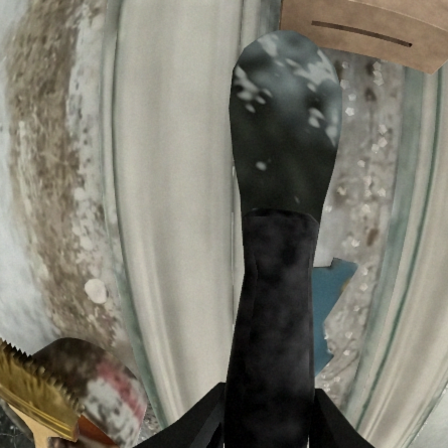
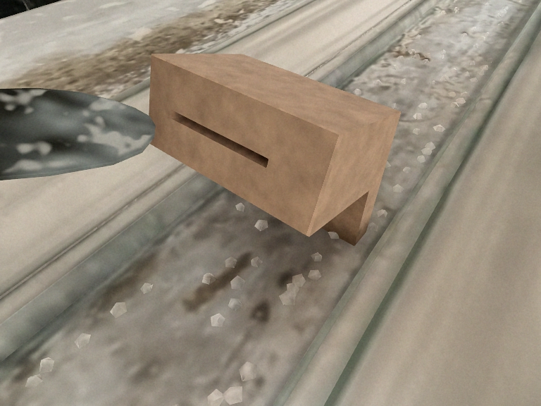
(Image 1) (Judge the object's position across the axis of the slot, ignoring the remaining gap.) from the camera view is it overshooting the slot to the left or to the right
to the left

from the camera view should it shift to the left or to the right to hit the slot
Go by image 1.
to the right

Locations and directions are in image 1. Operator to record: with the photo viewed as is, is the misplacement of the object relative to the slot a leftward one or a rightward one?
Leftward

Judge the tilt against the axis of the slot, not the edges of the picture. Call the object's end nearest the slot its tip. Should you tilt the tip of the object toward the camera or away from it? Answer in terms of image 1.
toward

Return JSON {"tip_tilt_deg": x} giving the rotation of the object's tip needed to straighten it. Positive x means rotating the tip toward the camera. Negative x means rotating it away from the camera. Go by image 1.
{"tip_tilt_deg": 3}

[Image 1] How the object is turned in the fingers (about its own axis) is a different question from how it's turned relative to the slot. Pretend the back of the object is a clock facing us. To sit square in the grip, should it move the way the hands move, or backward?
It should move backward, 15°.

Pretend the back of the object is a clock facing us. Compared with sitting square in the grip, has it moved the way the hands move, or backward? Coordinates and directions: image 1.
It has moved the way the hands move, 15°.

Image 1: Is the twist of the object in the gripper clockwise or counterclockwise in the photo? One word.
clockwise

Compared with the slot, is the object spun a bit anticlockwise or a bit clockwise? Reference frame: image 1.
clockwise

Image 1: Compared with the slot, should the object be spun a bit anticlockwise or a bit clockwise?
anticlockwise
